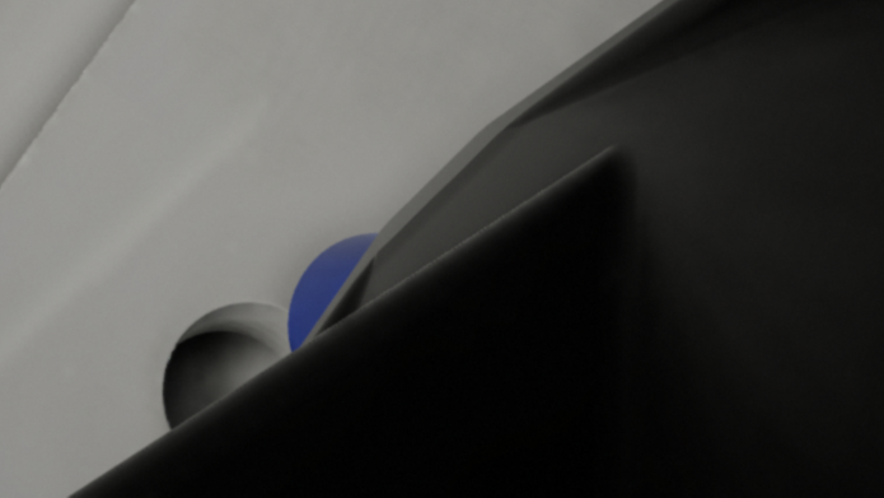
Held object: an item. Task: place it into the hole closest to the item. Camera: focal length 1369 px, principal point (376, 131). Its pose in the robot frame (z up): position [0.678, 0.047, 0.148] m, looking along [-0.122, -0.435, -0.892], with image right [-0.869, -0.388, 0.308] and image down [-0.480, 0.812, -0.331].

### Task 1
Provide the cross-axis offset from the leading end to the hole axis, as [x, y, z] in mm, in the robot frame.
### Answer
[4.9, 6.2, 0.0]
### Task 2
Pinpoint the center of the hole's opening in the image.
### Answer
(253, 391)
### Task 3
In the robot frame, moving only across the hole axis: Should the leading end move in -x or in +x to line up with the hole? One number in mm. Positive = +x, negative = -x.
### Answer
5
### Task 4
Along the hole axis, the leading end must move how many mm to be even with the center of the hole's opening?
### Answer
16 mm
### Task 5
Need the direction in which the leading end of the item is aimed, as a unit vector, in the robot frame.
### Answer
[0.09, -0.22, -0.97]
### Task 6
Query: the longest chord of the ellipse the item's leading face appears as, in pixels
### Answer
183
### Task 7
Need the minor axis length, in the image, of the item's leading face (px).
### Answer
172
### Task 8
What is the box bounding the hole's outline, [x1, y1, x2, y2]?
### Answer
[164, 303, 339, 483]
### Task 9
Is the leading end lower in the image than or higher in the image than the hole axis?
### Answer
Higher
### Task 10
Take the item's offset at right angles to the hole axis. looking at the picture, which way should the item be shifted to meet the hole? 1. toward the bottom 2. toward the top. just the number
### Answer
1
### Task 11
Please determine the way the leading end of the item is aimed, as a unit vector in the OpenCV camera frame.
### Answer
[-0.29, 0.10, 0.95]
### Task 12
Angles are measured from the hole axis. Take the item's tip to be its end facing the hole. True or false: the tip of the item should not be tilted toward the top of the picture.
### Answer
True
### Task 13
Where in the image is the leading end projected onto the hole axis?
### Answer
(296, 361)
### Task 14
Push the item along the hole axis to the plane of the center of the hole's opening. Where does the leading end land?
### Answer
(325, 357)
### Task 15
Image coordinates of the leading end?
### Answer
(374, 324)
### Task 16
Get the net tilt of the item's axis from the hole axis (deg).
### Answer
14
